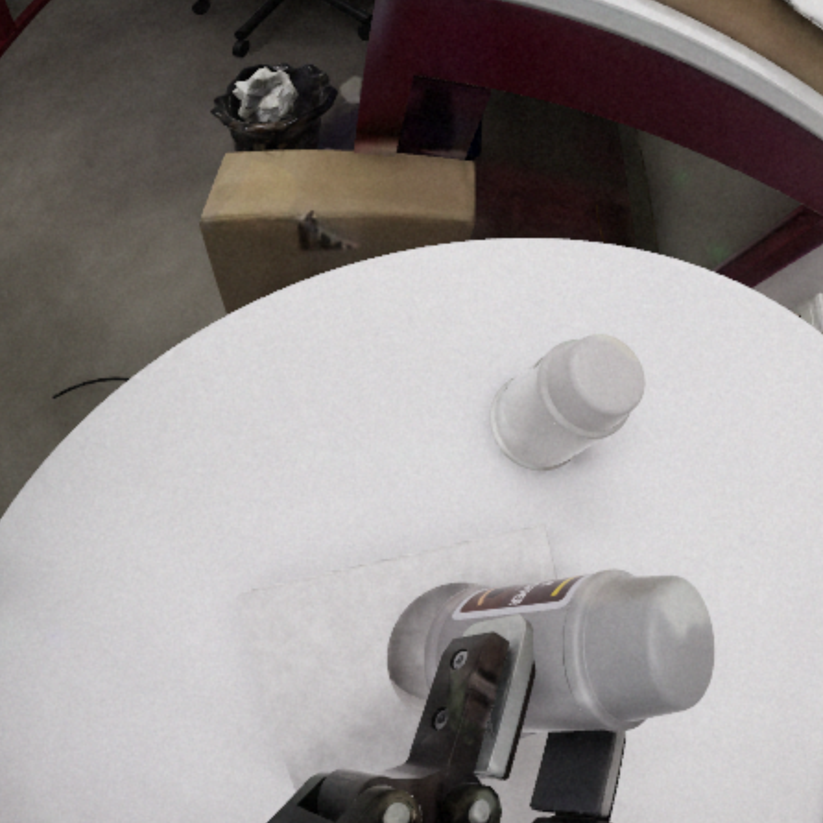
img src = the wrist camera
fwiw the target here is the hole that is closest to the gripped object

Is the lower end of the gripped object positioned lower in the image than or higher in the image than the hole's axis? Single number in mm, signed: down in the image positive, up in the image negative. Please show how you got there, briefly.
Leading end at (484, 661), hole at (462, 657)
Gap along the axis ≈ 17.5 mm
Pushed straight in, it lands at (469, 651)
Its miss has a component of 5.4 px up in the image
Scale that way ≈ 2.95 px/mm
Offset = 5.4 / 2.95 = 1.8 mm
Answer: -1.8

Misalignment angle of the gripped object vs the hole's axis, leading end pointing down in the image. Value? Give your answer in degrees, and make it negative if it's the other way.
9

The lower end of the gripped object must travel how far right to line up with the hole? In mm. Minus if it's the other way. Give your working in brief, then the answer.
Leading end at (484, 661), hole at (462, 657)
Gap along the axis ≈ 17.5 mm
Pushed straight in, it lands at (469, 651)
Its miss has a component of 7.4 px right
Scale that way ≈ 2.94 px/mm
Offset = 7.4 / 2.94 = 2.5 mm
Answer: -2.5

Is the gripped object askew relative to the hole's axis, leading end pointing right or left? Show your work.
Leading end at (484, 661)
50 mm back along its center line: (623, 653)
If it were straight, that would be at (550, 702)
The difference has a component of 83.5 px right
At about 4.03 px/mm, that's 83.5 / 4.03 = 20.7 mm
Its rear end leans asin(20.7 / 50) = 24° that way, so its leading end points left
Answer: left
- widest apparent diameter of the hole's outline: 149 px
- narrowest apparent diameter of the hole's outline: 142 px
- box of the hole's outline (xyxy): [386, 582, 532, 728]
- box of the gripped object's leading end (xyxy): [421, 587, 536, 734]
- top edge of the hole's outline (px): (462, 582)
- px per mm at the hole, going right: 2.9
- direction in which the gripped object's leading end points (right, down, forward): [-0.63, 0.22, 0.74]
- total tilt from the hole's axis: 26 degrees
